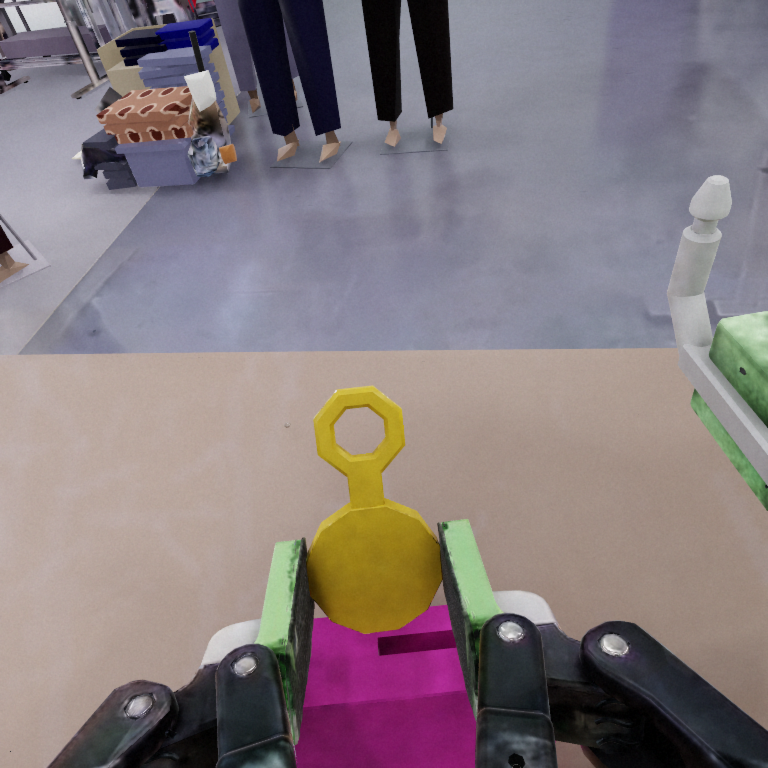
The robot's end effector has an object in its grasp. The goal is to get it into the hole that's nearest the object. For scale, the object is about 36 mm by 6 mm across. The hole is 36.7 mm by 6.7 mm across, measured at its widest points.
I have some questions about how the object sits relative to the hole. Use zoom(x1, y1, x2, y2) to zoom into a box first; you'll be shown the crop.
zoom(160, 308, 620, 768)
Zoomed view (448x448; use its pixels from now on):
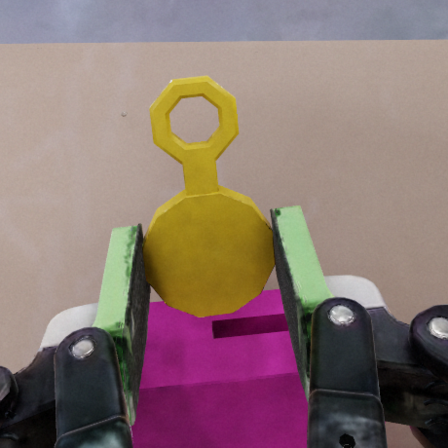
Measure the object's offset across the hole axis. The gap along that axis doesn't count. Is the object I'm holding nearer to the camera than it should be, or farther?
It's nearer than it should be.
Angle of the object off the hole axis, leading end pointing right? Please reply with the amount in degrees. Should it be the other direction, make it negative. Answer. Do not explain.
1
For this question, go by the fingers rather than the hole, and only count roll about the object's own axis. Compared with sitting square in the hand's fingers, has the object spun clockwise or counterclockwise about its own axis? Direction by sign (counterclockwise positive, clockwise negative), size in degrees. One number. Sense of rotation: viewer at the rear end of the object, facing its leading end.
1
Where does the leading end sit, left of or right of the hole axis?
Left
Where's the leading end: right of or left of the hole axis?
Left
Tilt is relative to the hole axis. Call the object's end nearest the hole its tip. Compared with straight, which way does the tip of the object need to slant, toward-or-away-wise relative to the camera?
Away from the camera
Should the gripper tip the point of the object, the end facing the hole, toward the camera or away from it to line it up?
Away from it
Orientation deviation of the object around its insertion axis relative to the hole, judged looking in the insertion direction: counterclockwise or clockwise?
counterclockwise
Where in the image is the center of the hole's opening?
x=274, y=323
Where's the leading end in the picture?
x=215, y=309
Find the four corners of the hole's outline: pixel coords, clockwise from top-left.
x=211, y=320, x=334, y=308, x=339, y=325, x=212, y=338
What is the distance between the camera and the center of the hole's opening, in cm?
17.9 cm
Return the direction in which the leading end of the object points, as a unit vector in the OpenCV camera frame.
[0.10, 0.98, 0.17]
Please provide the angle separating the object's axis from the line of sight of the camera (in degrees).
57
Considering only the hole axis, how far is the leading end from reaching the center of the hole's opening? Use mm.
7.9 mm
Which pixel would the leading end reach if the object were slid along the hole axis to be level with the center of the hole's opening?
x=217, y=331
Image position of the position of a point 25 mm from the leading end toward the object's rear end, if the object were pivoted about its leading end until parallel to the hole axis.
x=207, y=236
